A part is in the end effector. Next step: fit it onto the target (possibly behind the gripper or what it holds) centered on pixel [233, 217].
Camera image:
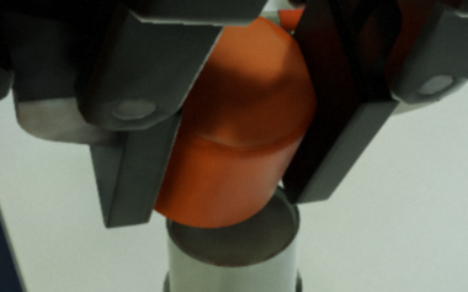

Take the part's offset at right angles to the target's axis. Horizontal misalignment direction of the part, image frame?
left

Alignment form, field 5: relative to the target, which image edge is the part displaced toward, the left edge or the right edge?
Left edge
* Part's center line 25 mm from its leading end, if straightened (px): (199, 35)
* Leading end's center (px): (203, 156)
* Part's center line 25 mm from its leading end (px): (233, 75)
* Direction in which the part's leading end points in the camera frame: [-0.35, 0.47, 0.81]

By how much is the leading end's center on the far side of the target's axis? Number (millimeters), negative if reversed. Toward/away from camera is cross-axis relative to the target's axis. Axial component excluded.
4.0

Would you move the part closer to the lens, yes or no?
Yes

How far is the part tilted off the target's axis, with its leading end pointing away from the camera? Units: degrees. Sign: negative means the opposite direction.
19

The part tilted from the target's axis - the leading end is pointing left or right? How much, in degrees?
Left, 12°

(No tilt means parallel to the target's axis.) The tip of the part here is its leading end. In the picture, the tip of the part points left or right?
left
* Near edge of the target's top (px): (235, 267)
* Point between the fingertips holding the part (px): (208, 160)
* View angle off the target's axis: 44°
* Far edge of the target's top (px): (232, 172)
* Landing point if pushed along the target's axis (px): (204, 202)
